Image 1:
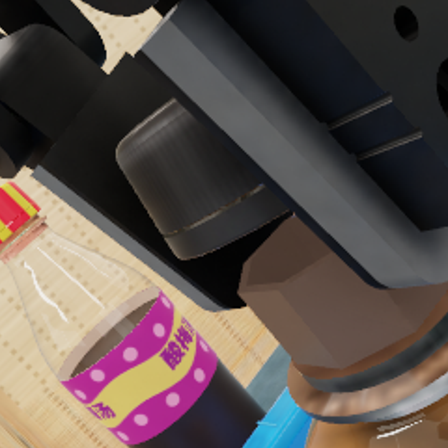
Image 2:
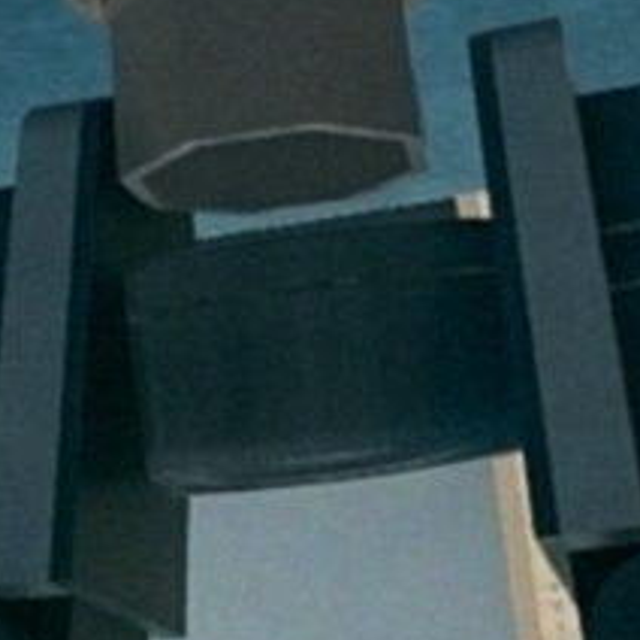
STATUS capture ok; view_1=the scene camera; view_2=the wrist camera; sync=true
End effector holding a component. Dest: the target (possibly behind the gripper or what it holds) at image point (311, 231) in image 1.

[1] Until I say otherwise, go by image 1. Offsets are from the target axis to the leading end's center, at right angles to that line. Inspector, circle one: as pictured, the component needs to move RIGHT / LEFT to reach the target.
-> Right
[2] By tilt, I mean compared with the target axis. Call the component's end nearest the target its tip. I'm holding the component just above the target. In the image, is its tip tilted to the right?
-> No
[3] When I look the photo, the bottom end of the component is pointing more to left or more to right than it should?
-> left
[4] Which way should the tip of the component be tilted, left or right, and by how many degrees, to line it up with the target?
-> Right, 6 degrees
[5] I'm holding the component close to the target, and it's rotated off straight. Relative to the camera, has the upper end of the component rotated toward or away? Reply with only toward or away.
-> away
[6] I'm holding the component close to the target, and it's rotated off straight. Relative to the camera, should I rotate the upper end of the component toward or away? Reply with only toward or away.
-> toward
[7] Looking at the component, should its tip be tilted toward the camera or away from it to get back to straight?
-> away
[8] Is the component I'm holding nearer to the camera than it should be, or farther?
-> It's farther than it should be.
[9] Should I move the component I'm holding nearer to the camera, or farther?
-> I should move it nearer.
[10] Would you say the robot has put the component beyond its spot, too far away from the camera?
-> Yes
